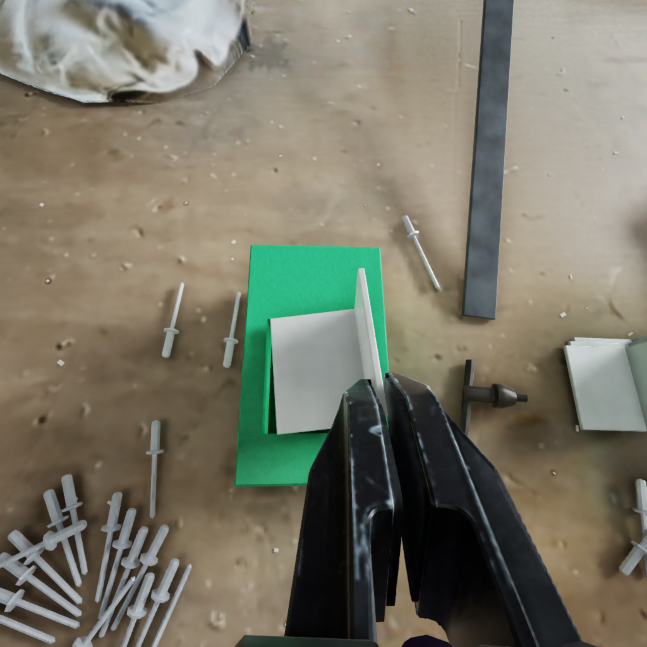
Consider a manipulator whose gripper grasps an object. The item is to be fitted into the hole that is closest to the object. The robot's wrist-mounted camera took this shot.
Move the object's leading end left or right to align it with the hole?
Left
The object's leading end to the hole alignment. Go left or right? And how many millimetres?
3.2 mm left
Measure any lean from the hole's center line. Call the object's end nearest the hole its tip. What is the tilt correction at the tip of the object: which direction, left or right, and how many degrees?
Left, 6°
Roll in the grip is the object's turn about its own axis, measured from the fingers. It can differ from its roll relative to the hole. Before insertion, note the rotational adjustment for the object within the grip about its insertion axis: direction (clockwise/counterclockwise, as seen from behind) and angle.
Clockwise, 7°
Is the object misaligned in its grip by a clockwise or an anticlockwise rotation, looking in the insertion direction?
Anticlockwise
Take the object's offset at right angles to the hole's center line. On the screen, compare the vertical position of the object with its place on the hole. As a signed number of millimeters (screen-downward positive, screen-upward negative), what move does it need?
+0.7 mm
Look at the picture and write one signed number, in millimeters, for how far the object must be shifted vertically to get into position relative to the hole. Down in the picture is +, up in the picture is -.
+0.7 mm
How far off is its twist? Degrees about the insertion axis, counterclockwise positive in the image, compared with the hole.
+6
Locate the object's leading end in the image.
(320, 369)
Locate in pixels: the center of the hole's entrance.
(311, 373)
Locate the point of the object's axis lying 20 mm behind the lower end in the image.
(316, 356)
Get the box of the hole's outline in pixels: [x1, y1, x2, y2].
[261, 318, 360, 433]
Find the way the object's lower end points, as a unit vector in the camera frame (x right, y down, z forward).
[0.05, 0.32, 0.94]
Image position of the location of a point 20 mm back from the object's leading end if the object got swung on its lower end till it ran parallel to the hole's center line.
(323, 355)
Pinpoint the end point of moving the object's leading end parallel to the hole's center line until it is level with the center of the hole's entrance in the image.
(320, 371)
